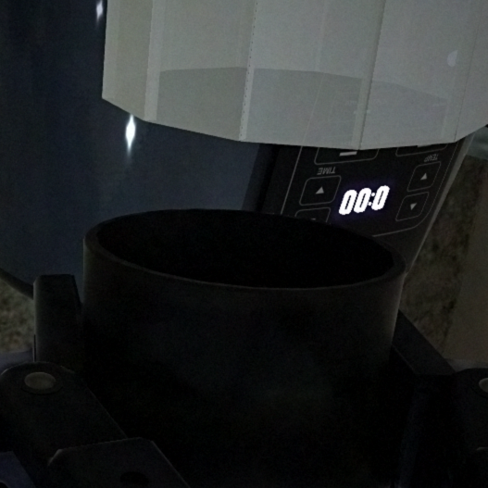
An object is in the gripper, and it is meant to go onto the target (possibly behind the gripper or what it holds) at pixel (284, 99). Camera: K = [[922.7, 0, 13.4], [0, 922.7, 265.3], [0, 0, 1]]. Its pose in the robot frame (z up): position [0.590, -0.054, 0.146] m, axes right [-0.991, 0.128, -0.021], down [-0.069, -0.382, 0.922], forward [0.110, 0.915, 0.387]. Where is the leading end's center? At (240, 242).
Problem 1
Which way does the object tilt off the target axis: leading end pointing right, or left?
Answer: Left
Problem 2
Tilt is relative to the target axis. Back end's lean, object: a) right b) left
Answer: a
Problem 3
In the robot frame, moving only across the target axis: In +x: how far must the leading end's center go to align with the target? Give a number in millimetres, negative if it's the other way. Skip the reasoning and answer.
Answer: 0.6
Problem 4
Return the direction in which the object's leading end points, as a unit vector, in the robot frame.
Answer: [0.01, 0.10, -0.99]
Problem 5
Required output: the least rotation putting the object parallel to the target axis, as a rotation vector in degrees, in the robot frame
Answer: [-6, 1, 0]
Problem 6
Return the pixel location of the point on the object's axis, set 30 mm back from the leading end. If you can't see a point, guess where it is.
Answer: (223, 423)
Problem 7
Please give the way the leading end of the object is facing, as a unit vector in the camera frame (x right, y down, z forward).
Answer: [0.02, -0.96, -0.29]
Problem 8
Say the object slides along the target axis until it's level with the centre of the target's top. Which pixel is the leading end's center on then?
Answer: (263, 60)
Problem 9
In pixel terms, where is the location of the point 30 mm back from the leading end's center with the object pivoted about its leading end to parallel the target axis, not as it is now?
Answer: (219, 414)
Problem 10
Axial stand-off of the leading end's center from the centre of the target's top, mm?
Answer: 27.0 mm
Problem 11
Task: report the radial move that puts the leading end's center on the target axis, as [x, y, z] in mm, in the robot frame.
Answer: [0.6, -25.4, 0.0]
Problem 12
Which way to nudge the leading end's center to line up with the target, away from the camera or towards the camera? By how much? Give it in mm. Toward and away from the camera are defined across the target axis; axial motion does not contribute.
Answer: Towards, 25.2 mm
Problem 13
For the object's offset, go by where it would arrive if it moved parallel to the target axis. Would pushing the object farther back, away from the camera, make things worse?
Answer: Yes
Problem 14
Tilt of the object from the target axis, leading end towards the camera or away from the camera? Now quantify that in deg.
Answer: Away, 6°
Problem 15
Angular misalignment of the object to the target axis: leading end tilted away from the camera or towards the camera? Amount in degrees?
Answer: Away, 6°
